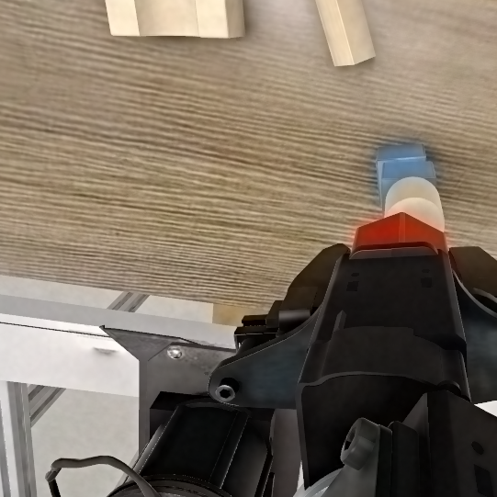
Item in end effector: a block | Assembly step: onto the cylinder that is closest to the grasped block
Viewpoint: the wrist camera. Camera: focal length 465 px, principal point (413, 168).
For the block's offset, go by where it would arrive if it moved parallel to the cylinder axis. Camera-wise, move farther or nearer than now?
Nearer
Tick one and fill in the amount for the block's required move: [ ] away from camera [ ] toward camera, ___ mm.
Toward camera, 5 mm
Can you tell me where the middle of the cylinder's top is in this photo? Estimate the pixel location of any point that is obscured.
(414, 226)
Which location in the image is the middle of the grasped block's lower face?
(403, 252)
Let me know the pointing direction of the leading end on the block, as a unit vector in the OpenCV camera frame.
[-0.02, -0.32, 0.95]
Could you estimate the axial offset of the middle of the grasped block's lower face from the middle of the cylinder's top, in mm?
17 mm
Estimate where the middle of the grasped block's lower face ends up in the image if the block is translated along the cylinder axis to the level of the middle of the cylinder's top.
(402, 235)
